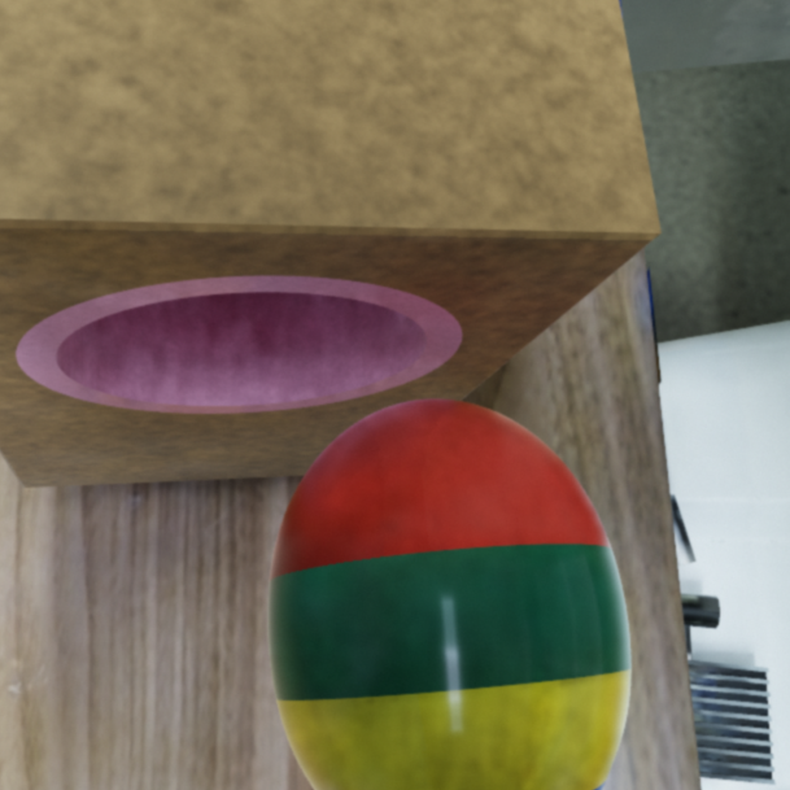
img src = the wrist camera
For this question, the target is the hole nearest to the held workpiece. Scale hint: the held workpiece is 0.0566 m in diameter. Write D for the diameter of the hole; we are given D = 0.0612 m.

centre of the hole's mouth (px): [246, 359]
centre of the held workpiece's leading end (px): [419, 403]
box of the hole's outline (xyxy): [56, 292, 427, 405]
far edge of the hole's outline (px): [263, 404]
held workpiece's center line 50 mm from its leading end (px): [456, 712]
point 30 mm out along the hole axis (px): [256, 536]
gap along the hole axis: 10 mm
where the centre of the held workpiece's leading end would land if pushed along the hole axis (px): [413, 349]
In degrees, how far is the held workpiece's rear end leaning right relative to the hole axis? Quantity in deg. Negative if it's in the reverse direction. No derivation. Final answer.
+1
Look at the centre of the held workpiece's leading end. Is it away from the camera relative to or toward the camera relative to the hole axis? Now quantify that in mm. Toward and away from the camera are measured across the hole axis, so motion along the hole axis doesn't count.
away, 2 mm
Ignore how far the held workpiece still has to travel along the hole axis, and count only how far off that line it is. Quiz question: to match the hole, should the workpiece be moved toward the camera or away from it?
Toward it
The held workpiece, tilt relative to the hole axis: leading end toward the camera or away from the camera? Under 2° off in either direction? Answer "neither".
neither
